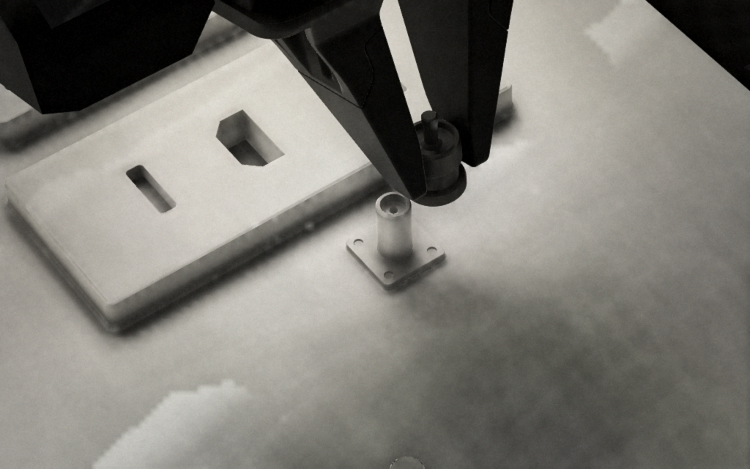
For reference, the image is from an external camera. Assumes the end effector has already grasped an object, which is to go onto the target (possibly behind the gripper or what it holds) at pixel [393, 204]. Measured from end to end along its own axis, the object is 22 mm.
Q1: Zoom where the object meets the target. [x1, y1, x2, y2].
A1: [320, 80, 530, 290]
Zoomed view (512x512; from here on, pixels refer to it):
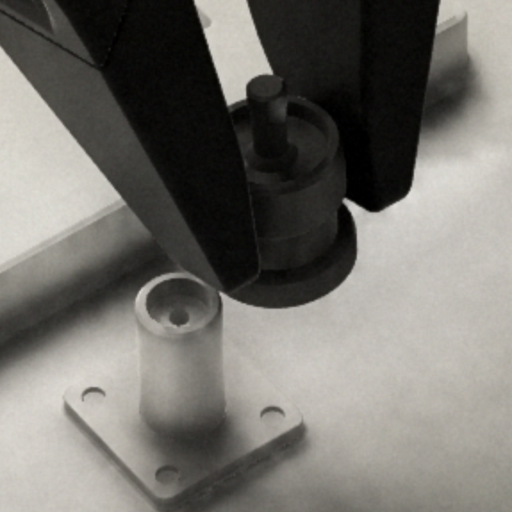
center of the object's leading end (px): (279, 256)
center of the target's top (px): (178, 302)
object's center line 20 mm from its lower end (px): (267, 103)
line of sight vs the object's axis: 45 degrees
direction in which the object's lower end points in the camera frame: [0.07, 0.69, 0.72]
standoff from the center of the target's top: 3 mm
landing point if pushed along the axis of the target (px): (280, 274)

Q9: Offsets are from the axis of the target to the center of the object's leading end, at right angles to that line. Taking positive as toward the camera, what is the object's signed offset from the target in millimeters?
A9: -3 mm

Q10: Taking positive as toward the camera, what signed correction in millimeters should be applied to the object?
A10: +3 mm

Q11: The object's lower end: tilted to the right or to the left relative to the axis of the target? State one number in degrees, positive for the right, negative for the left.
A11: 2

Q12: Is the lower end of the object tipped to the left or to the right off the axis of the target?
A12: right

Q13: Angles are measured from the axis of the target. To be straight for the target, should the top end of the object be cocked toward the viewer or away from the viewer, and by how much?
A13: Toward the viewer, 3°
